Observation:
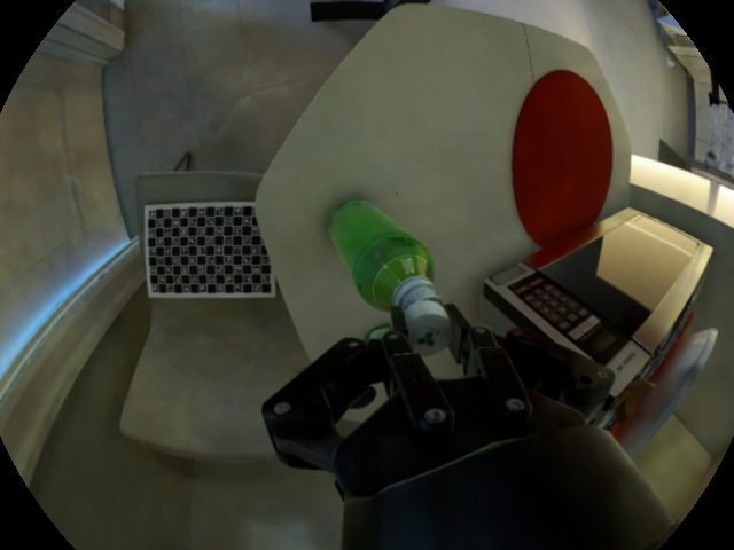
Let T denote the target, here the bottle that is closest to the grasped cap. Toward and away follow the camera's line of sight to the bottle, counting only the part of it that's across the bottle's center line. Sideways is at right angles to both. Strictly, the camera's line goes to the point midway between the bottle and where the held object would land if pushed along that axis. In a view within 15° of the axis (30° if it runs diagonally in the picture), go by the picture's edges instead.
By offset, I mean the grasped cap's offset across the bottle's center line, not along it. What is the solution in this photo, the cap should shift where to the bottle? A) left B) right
B

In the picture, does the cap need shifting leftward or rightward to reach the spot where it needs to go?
It needs shifting rightward.

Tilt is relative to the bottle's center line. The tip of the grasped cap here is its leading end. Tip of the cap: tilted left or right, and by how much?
Right by 9°

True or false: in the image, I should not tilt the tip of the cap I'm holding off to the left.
False

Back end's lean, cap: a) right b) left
b

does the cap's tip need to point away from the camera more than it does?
no

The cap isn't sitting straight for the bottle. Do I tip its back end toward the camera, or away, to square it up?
Away

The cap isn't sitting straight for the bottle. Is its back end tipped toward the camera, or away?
Toward
